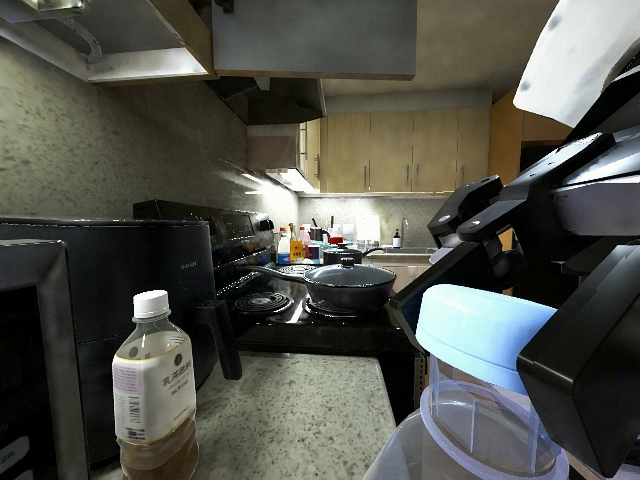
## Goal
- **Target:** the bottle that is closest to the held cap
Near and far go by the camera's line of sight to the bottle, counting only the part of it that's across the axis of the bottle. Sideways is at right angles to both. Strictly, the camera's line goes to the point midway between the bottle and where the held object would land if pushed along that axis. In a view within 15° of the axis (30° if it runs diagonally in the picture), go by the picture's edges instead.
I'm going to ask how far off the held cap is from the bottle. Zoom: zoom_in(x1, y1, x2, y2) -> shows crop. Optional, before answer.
zoom_in(380, 220, 630, 470)
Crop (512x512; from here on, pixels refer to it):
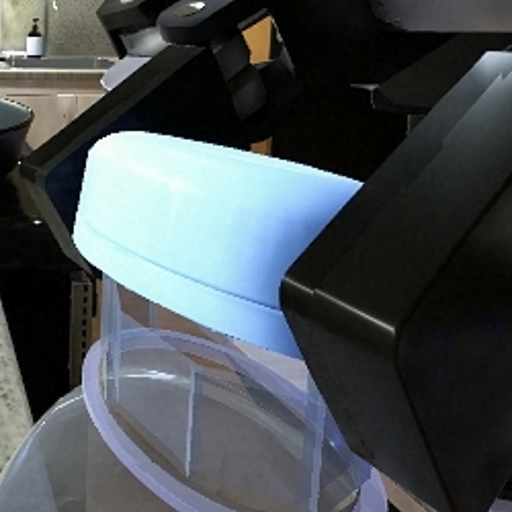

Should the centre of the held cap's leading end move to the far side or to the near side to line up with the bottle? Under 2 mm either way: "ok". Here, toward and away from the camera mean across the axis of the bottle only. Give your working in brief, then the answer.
Bottom at (210, 282), bottle at (218, 309)
Gap along the axis ≈ 3.1 mm
Pushed straight on, it lands at (209, 305)
Its miss has a component of 1.0 px to the far side
Scale that way ≈ 4.2 px/mm
Offset = 1.0 / 4.2 = 0.2 mm
=> ok

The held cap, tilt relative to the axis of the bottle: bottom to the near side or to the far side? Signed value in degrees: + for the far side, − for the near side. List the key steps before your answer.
Bottom at (210, 282)
10 mm back along its center line: (223, 203)
If it were straight, that would be at (214, 205)
The difference has a component of 5.6 px to the far side
At about 2.79 px/mm, that's 5.6 / 2.79 = 2.0 mm
Its tail end leans asin(2.0 / 10) = 12° that way, so its bottom points to the near side
=> -12

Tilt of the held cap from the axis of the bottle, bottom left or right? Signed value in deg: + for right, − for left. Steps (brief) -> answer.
Bottom at (210, 282)
10 mm back along its center line: (223, 203)
If it were straight, that would be at (214, 205)
The difference has a component of 8.5 px right
At about 10.15 px/mm, that's 8.5 / 10.15 = 0.8 mm
Its tail end leans asin(0.8 / 10) = 5° that way, so its bottom points left
=> -5
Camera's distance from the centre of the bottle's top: 7.9 cm
